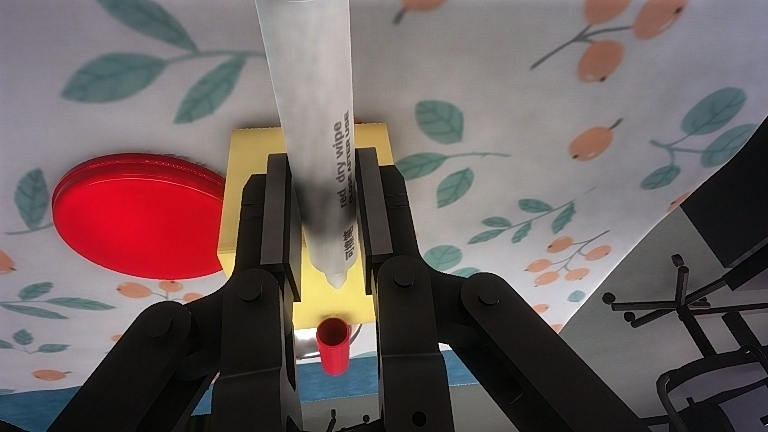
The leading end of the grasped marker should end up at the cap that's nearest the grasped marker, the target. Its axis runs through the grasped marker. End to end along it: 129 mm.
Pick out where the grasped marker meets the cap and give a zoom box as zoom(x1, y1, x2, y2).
zoom(260, 240, 410, 390)
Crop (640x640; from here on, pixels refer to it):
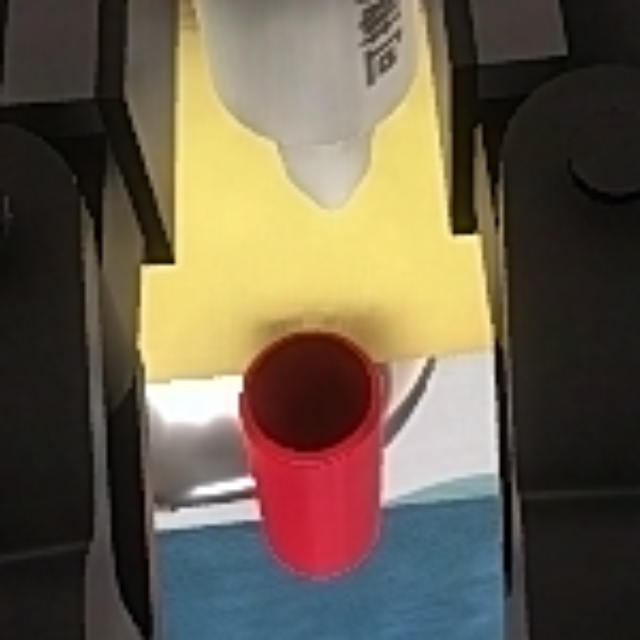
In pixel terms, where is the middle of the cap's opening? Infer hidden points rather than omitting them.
(310, 392)
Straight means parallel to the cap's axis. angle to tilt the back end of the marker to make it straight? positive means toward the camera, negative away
-3°
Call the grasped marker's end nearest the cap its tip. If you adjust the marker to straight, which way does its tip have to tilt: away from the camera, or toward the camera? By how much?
Toward the camera, 3 degrees
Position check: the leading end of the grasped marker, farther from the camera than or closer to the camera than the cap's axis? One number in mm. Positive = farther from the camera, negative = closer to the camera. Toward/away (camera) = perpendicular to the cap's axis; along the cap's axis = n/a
3.9
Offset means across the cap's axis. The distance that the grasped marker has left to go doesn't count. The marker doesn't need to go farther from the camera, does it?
No, it doesn't.
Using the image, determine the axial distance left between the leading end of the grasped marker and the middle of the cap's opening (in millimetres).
34.2 mm
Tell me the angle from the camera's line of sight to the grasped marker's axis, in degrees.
27°
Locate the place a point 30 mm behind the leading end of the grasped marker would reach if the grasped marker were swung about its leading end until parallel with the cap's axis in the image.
(321, 13)
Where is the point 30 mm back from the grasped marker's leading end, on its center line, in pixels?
(311, 29)
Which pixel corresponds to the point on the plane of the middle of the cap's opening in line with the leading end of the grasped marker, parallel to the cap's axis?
(342, 355)
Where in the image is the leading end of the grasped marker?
(332, 197)
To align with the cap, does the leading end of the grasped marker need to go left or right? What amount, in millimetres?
Left, 3.7 mm
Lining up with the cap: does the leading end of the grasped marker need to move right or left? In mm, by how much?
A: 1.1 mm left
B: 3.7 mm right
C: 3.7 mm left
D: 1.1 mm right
C
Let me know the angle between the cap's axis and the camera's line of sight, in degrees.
24°
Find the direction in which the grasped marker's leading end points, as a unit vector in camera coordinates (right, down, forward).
[-0.03, 0.59, 0.81]
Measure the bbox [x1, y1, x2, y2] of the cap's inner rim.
[249, 336, 371, 451]
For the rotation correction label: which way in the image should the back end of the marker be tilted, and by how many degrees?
Right, 2°
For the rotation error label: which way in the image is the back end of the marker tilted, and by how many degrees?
Left, 2°
